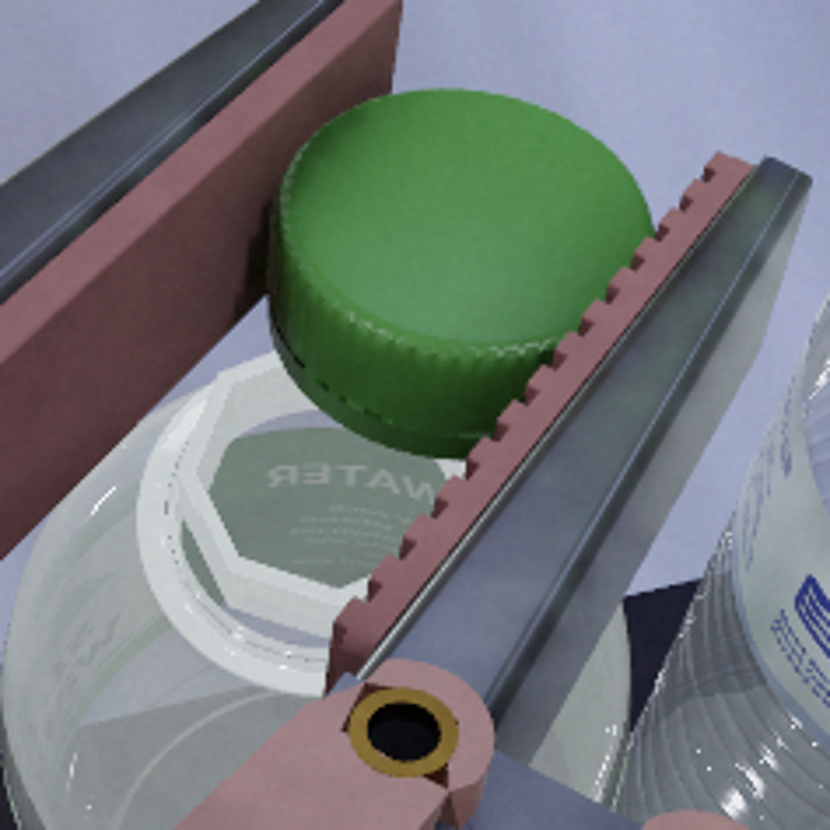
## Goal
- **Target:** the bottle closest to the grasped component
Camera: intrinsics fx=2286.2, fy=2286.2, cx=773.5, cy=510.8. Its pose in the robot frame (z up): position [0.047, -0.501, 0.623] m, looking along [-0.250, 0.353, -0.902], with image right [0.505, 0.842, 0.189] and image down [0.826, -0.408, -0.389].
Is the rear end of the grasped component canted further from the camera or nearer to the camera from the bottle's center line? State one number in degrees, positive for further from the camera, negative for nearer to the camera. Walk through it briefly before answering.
If it were straight, the grasped component would be seen about 28° from end-on
It's seen about 42° from end-on
Its rear end leans 42 - 28 = 14° further from the camera, so its bottom points nearer to the camera
Final answer: 14
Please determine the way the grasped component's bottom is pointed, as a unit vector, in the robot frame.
[0.20, -0.13, -0.97]
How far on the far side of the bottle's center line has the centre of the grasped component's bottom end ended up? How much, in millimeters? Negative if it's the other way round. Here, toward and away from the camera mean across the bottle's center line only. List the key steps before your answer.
Bottom at (456, 315), bottle at (332, 465)
Gap along the axis ≈ 8.7 mm
Pushed straight on, it lands at (449, 365)
Its miss has a component of 110.9 px further from the camera
Scale that way ≈ 11.19 px/mm
Offset = 110.9 / 11.19 = 9.9 mm
Final answer: 9.9
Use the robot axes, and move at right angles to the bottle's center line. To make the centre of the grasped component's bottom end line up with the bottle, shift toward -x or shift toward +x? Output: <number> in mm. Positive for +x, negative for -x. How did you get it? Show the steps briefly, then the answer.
Move to the right ≈ -8.6 mm, along [0.53, 0.85, 0.00]
Move further from the camera ≈ -9.9 mm, along [-0.85, 0.53, 0.00]
x: -8.6 × 0.53 + -9.9 × -0.85 = 3.9 mm
Final answer: 3.9
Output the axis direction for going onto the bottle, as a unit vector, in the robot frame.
[0.00, 0.00, -1.00]
